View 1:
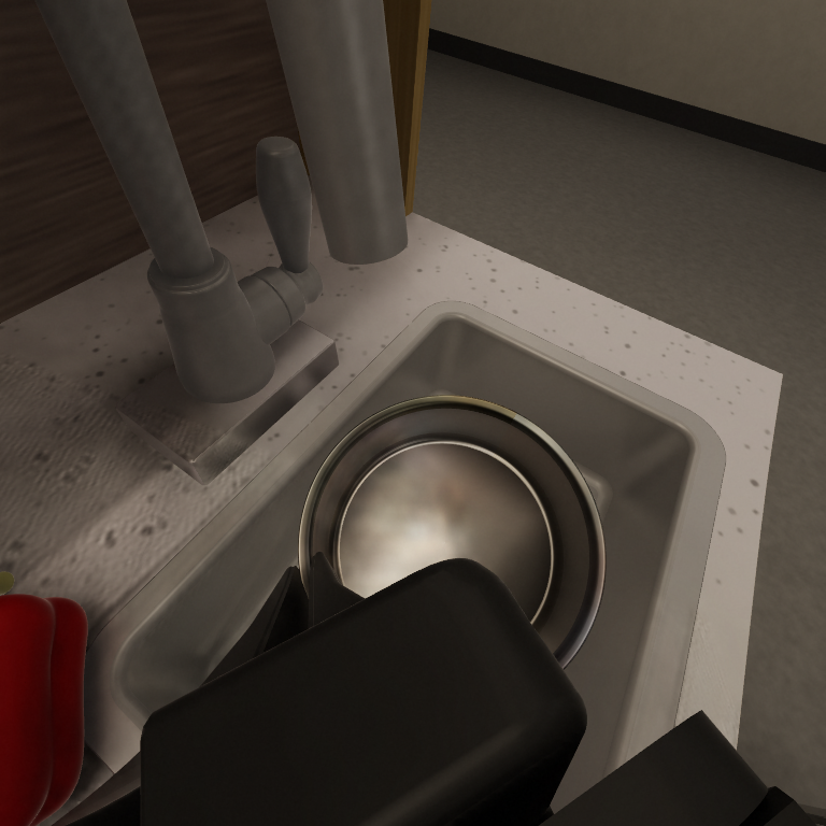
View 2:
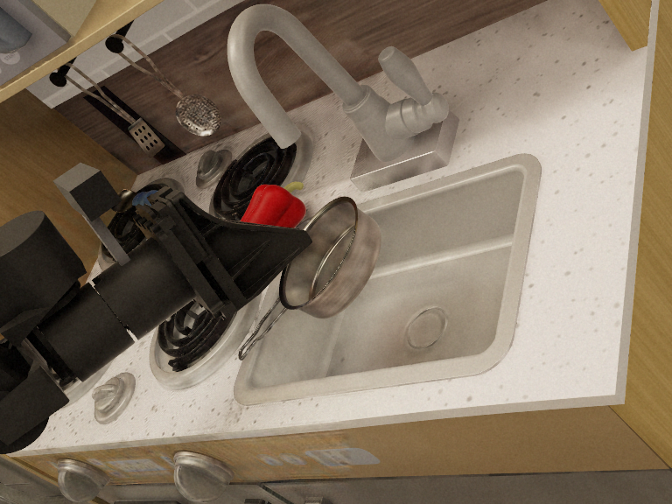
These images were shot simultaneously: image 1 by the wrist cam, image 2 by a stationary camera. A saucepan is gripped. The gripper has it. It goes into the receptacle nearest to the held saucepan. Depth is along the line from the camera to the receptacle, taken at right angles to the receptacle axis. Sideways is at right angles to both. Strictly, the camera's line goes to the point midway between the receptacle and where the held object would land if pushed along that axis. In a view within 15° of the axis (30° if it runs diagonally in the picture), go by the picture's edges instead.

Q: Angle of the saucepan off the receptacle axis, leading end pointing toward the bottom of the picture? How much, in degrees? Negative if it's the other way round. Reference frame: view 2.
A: -10
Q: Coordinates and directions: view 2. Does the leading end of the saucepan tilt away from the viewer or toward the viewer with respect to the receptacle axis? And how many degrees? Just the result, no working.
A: toward, 8°
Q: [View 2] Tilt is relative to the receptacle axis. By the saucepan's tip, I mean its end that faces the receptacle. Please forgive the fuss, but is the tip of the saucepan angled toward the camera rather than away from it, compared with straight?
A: Yes
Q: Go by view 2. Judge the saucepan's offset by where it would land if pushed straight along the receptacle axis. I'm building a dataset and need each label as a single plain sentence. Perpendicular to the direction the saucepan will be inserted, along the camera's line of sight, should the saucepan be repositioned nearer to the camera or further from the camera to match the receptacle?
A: It should be repositioned nearer to the camera.
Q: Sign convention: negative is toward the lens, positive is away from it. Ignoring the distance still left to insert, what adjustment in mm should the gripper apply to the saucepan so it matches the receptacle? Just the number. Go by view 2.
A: -17.4
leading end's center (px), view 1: [444, 542]
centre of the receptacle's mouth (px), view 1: [469, 525]
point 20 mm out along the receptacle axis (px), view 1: [479, 507]
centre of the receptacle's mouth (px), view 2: [377, 281]
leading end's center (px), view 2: [346, 269]
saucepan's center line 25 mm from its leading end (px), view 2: [321, 254]
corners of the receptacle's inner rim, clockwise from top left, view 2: [295, 232], [526, 161], [493, 352], [242, 390]
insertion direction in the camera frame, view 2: [0.63, 0.55, 0.55]
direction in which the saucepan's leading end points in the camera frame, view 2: [0.78, 0.47, 0.41]
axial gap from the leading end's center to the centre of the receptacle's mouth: 16.6 mm
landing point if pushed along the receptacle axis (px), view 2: [360, 281]
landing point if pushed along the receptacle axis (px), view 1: [438, 556]
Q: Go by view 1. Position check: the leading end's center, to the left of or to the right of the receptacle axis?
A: left
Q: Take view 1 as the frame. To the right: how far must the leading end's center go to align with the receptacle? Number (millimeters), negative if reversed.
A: +5.7
